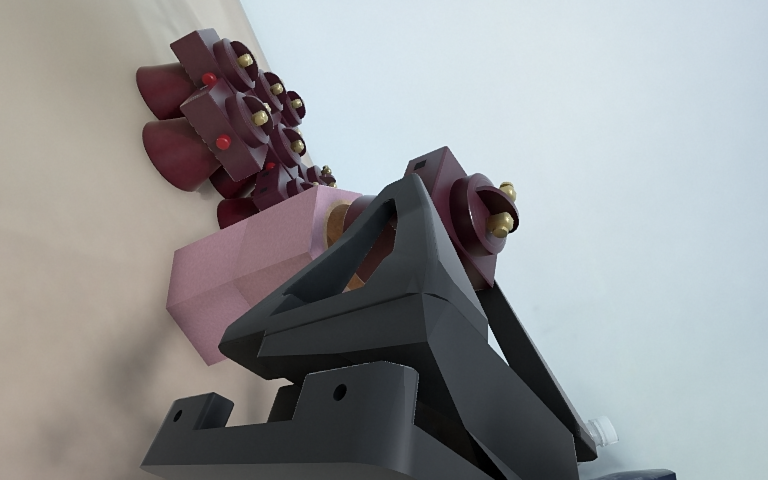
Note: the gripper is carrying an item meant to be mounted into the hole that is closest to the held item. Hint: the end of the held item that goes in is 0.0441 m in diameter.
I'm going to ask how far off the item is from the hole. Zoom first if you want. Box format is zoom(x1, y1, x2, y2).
zoom(250, 70, 560, 380)
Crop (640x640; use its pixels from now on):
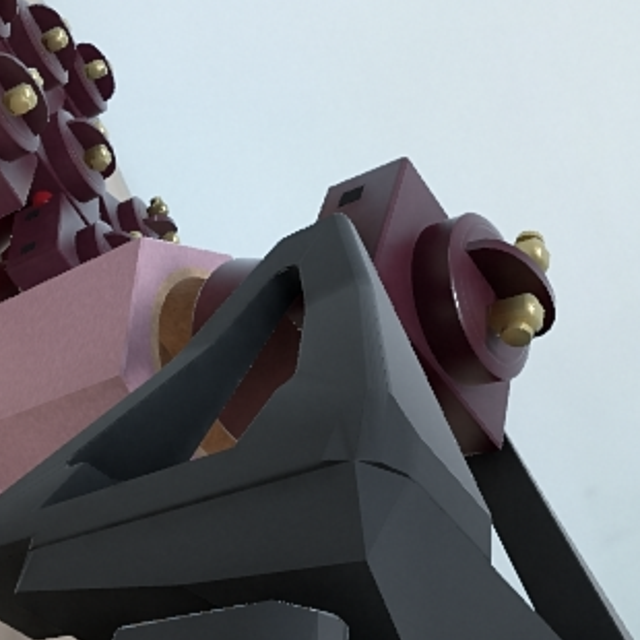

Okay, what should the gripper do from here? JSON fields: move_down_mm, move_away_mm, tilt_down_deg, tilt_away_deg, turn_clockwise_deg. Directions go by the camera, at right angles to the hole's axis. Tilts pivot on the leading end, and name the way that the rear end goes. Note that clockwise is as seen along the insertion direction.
{"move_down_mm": 0.2, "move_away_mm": 0.1, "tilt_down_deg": -3, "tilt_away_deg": 11, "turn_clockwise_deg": 0}

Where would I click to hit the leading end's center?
(263,356)

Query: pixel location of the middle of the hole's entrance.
(223,371)

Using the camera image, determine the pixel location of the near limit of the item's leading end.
(195,378)

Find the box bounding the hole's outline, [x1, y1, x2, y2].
[157, 277, 277, 469]

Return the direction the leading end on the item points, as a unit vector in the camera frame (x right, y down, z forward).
[-0.76, 0.20, 0.62]

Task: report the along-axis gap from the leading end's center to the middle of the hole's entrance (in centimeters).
1.1

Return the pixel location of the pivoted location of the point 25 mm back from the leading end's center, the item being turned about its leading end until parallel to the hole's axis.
(365,320)

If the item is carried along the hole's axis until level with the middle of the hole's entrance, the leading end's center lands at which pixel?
(223,370)

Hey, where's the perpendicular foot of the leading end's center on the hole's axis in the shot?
(264,357)
